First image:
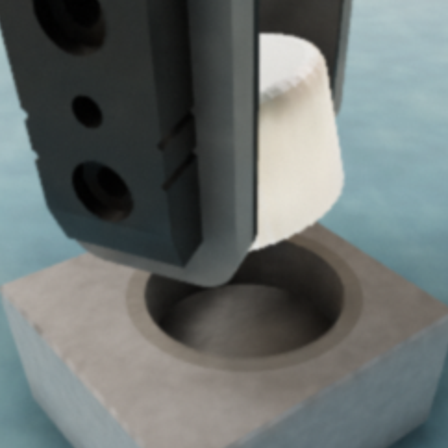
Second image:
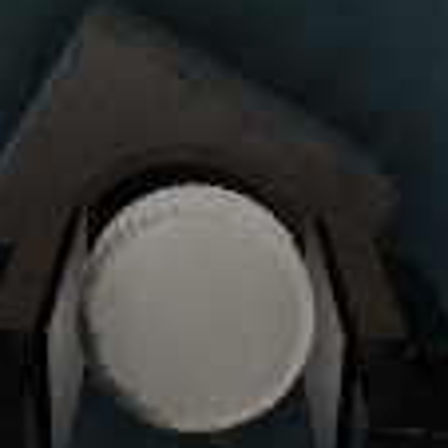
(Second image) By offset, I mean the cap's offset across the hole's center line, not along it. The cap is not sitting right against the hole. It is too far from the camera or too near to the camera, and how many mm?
Too near to the camera, by 1.4 mm.

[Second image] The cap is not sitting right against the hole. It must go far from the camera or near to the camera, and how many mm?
Far from the camera, by 1.4 mm.

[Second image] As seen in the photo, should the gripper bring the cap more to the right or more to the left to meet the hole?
It should bring it more to the left.

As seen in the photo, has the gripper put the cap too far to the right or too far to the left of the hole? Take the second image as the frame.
It has put it too far to the right.

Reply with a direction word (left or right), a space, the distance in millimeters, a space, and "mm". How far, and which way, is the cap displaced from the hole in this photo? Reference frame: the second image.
right 1.5 mm

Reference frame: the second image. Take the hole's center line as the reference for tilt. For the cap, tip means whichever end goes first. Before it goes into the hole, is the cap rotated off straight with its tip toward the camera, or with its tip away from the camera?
It's rotated with its tip away from the camera.
